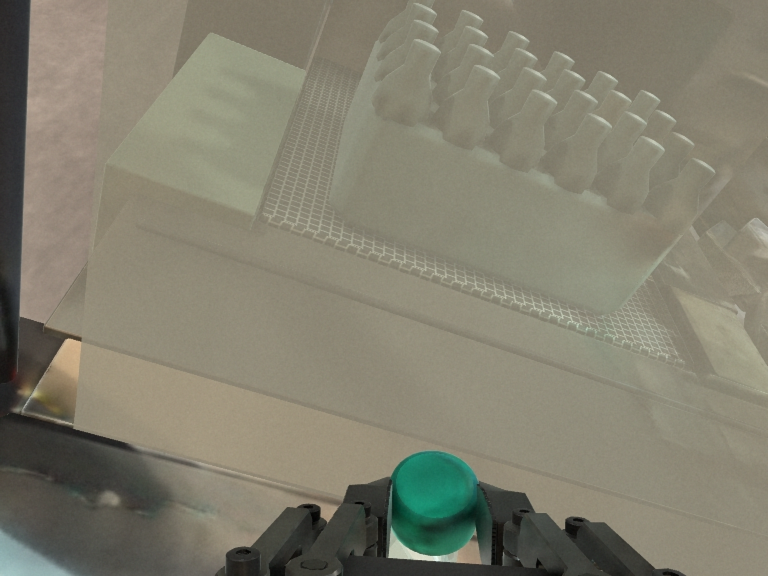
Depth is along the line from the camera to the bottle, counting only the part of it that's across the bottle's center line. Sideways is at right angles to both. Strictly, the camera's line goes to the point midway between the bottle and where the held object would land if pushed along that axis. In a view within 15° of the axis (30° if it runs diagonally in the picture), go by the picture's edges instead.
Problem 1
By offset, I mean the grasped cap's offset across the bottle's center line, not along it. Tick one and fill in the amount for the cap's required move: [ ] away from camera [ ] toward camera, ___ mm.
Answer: Toward camera, 1.4 mm
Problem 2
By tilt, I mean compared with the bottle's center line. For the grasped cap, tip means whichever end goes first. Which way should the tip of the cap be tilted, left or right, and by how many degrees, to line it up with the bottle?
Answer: Left, 19 degrees
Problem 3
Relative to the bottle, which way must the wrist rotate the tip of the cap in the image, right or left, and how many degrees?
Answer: Left, 19 degrees
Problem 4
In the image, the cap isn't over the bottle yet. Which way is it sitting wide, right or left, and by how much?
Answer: Left, 3.3 mm
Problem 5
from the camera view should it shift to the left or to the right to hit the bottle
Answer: to the right
